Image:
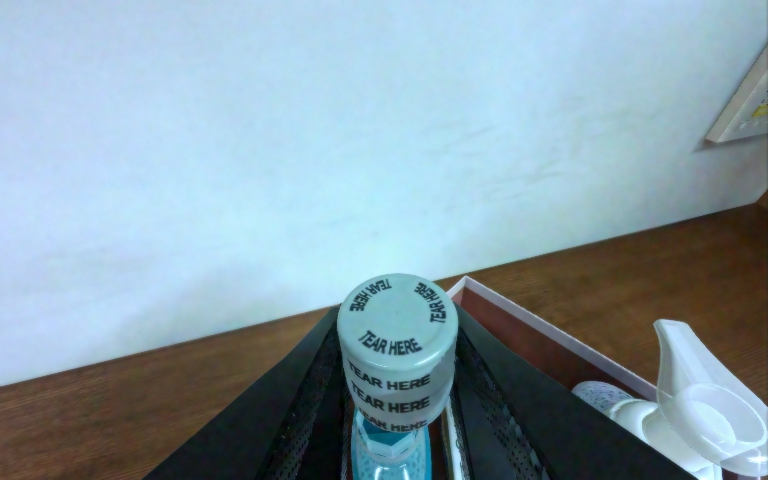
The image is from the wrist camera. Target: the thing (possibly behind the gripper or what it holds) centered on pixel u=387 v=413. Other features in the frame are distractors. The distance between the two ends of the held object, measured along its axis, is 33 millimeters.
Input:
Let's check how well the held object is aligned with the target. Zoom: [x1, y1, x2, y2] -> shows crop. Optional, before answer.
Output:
[290, 210, 560, 480]
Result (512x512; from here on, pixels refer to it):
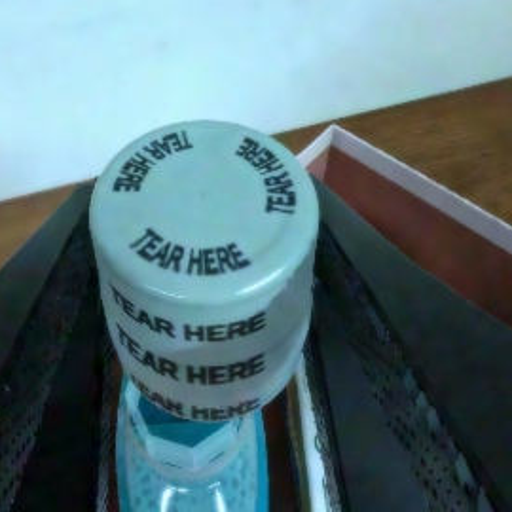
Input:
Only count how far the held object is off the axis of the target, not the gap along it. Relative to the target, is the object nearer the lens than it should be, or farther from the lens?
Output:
Nearer
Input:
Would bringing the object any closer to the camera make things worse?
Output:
Yes
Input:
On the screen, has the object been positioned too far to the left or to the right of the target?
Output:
It has been positioned too far to the right.
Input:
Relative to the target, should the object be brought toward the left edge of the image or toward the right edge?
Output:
It should be brought toward the left edge.
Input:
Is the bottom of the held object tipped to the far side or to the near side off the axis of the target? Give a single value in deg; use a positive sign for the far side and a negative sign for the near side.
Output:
-4
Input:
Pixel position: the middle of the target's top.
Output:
[184, 385]
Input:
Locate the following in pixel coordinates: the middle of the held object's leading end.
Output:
[208, 320]
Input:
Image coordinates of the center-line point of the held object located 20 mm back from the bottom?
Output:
[204, 248]
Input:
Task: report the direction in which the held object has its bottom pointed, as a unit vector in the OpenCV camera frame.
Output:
[0.06, 0.81, 0.59]
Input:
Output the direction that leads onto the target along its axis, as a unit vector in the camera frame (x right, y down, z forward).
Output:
[0.05, 0.76, 0.64]
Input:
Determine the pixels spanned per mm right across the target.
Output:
4.5
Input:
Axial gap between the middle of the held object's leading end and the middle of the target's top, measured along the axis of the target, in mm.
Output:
39.1 mm
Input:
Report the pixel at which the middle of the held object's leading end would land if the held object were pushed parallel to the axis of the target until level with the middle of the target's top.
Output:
[211, 402]
